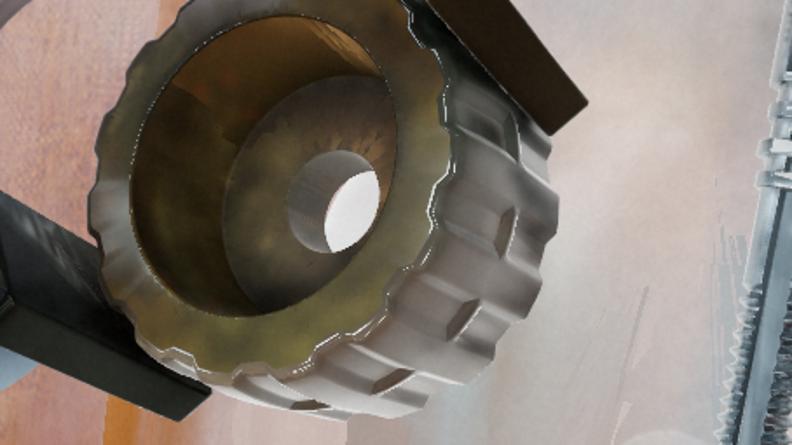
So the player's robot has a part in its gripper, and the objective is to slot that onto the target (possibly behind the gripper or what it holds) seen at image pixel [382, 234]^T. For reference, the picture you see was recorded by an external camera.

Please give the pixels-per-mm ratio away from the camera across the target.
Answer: 5.6

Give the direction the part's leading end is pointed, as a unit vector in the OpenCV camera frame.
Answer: [0.42, 0.20, 0.88]

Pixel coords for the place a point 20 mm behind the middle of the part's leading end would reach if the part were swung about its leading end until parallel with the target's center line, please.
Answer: x=306, y=197

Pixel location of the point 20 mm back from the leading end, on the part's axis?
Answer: x=303, y=186

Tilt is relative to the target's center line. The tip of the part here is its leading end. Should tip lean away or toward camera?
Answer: away

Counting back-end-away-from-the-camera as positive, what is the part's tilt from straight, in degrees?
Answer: 3.3 degrees

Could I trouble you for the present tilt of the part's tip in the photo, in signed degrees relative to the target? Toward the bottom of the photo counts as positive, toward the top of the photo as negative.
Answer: +3.6°

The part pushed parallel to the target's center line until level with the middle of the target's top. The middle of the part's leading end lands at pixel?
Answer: x=396, y=230

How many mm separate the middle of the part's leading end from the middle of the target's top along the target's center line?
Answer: 9 mm

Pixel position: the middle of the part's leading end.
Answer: x=371, y=220

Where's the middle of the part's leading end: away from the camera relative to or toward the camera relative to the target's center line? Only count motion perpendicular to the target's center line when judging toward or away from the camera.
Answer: Toward

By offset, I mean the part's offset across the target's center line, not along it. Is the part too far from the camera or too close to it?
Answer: Too close to the camera, by 2 mm.
